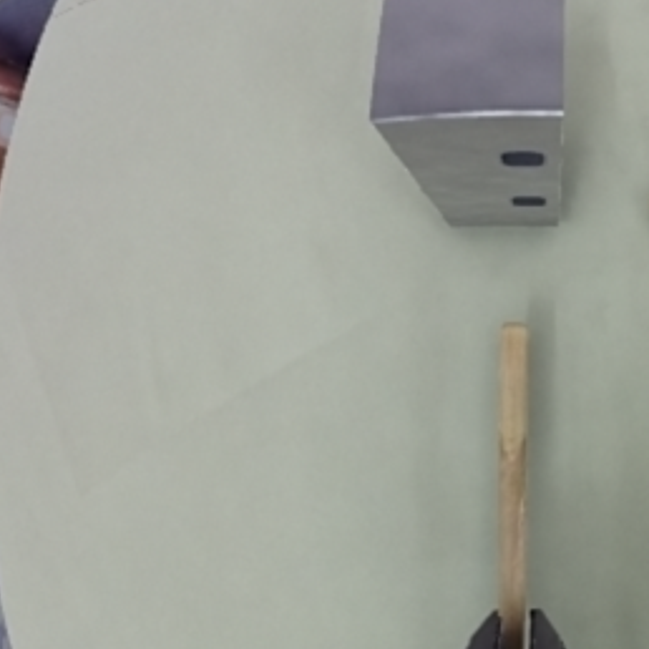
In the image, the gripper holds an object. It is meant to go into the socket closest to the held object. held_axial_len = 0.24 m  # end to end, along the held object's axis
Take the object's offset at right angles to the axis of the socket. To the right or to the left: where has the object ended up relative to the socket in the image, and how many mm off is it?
To the left, 3.0 mm
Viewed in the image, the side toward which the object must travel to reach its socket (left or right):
Right
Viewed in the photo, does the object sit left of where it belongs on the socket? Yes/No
Yes
